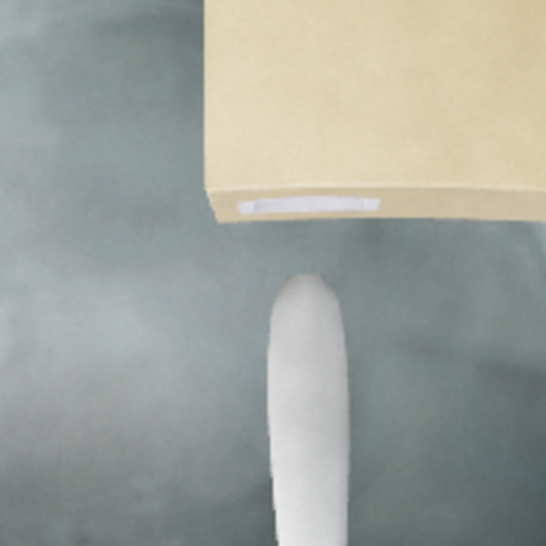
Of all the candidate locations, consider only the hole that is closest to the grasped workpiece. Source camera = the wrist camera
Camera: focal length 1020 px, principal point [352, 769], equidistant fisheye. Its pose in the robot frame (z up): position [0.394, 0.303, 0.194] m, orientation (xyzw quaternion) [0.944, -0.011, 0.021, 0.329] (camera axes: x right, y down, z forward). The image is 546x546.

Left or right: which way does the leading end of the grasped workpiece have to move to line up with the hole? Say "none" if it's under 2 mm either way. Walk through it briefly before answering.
Leading end at [305, 274], hole at [309, 204]
Gap along the axis ≈ 9.1 mm
Pushed straight in, it lands at [303, 212]
Its miss has a component of 5.3 px left
Scale that way ≈ 7.53 px/mm
Offset = 5.3 / 7.53 = 0.7 mm
=> none

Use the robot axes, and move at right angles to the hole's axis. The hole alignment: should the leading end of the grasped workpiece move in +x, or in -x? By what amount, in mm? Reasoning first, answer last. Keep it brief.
Move right ≈ 0.7 mm, along [1.00, 0.00, 0.00]
Move away from the camera ≈ -4.3 mm, along [0.00, -0.37, -0.93]
x: 0.7 × 1.0 + -4.3 × 0.0 = 0.7 mm
=> +x, 0.7 mm

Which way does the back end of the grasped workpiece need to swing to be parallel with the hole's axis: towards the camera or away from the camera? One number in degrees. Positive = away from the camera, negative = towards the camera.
-5

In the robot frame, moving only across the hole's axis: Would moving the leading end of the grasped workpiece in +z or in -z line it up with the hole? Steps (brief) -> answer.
Move right ≈ 0.7 mm, along [1.00, 0.00, 0.00]
Move away from the camera ≈ -4.3 mm, along [0.00, -0.37, -0.93]
z: 0.7 × 0.0 + -4.3 × -0.93 = 4.0 mm
=> +z

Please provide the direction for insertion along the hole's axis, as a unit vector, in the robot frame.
[0.00, 0.93, -0.37]

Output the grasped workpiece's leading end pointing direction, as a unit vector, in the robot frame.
[0.00, 0.96, -0.29]

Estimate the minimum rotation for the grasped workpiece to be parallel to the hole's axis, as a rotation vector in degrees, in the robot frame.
[-5, 0, 0]

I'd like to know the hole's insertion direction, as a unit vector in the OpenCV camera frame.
[-0.02, -0.96, -0.29]

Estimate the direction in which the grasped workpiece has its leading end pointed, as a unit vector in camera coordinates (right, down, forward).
[-0.02, -0.93, -0.37]

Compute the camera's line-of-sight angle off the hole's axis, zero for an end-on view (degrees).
75°
